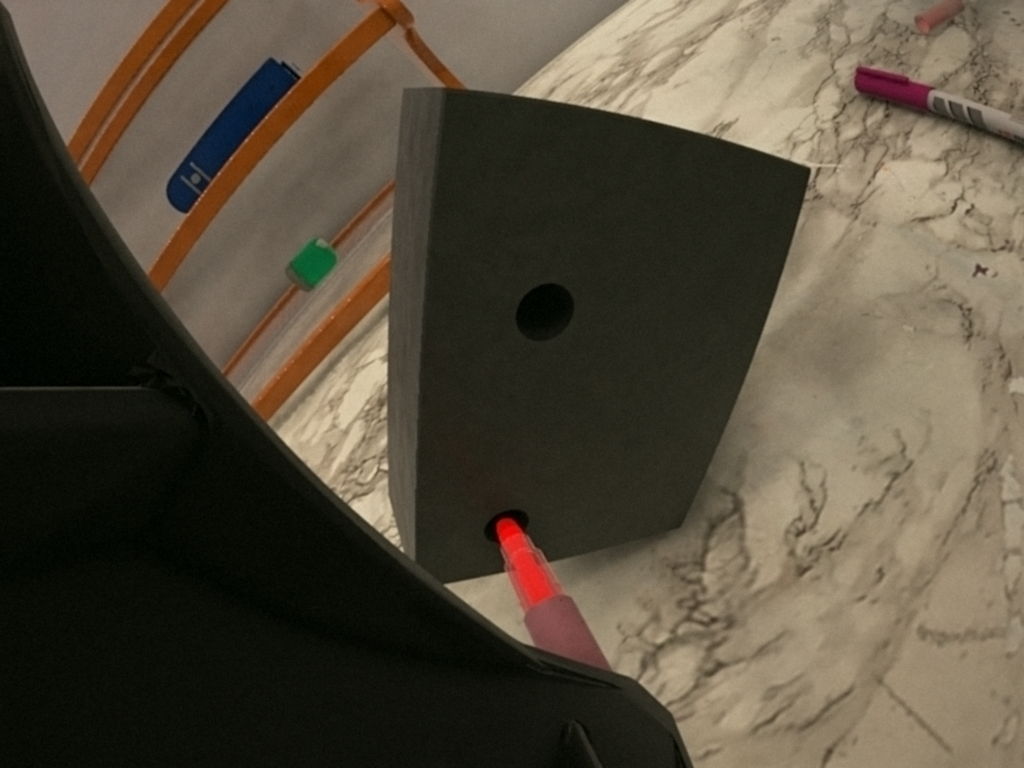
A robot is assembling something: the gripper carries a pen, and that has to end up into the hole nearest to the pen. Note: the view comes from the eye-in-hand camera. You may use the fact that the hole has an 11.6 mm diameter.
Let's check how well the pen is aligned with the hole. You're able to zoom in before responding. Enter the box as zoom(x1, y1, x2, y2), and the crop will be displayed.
zoom(410, 430, 680, 700)
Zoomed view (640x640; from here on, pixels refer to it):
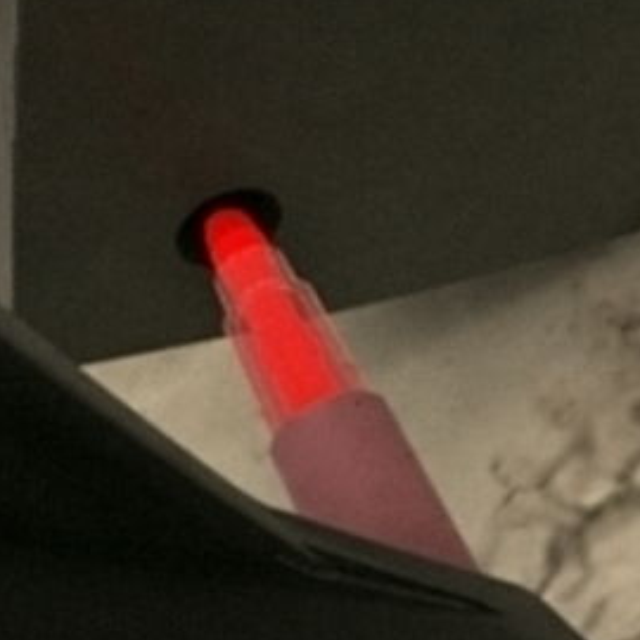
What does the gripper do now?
Shift the pen 6.3 mm away from the viewer. Then guide it straight in.
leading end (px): [222, 213]
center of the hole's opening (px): [229, 228]
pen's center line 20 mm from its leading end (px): [301, 373]
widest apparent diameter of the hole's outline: 113 px
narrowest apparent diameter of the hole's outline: 68 px
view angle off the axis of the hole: 53°
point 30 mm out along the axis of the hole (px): [349, 467]
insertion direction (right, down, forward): [-0.35, -0.52, 0.78]
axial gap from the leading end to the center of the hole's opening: 2.8 mm
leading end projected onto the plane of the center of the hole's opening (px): [212, 193]
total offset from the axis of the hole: 6.3 mm
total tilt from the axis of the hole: 0°
